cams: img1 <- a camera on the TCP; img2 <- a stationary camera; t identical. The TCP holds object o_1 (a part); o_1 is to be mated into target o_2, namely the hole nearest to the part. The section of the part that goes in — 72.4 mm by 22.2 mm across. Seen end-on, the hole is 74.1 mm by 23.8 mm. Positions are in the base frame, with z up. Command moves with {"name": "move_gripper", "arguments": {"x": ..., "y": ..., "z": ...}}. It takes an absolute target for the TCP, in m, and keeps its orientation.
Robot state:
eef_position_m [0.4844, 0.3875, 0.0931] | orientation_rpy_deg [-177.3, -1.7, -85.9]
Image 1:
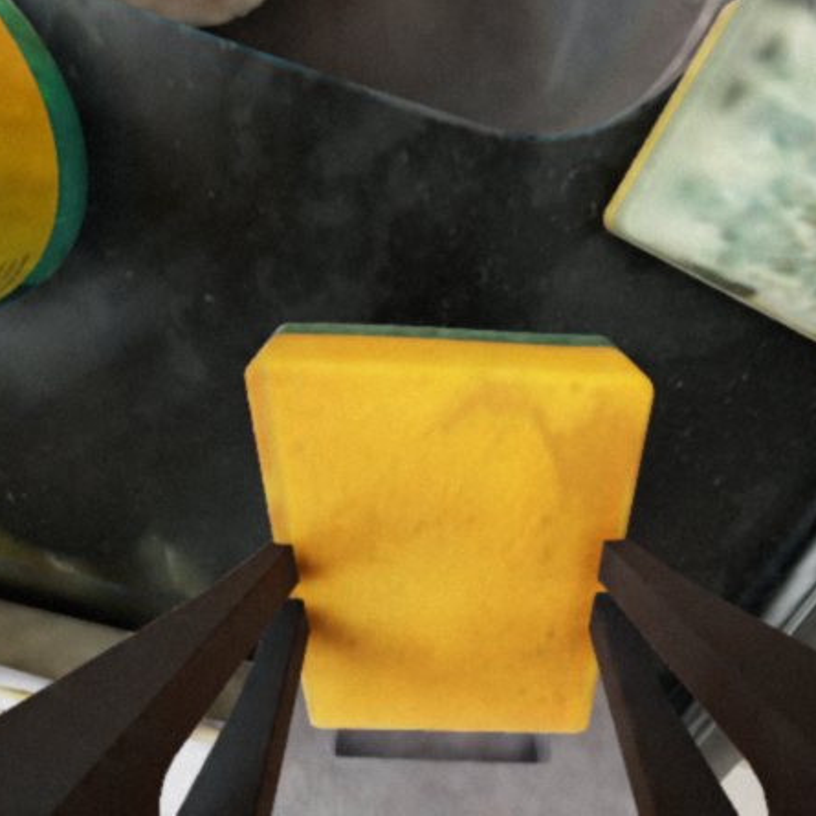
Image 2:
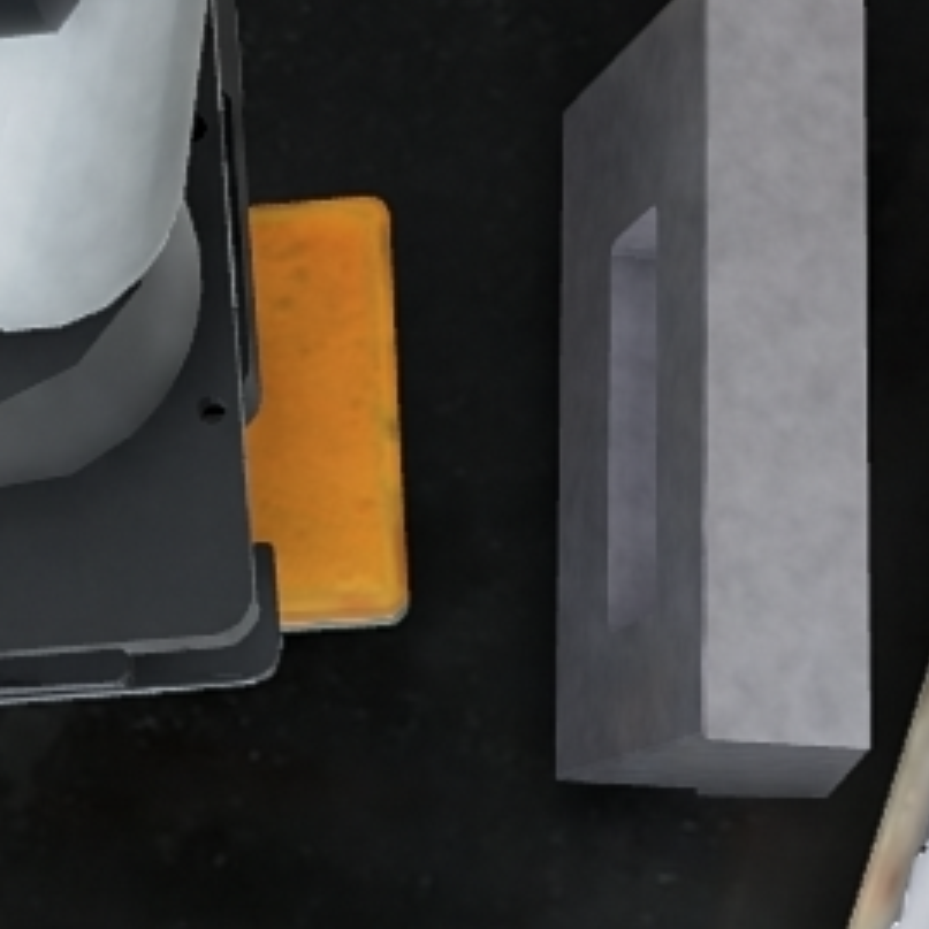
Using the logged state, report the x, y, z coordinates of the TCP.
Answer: [0.4844, 0.3875, 0.0931]
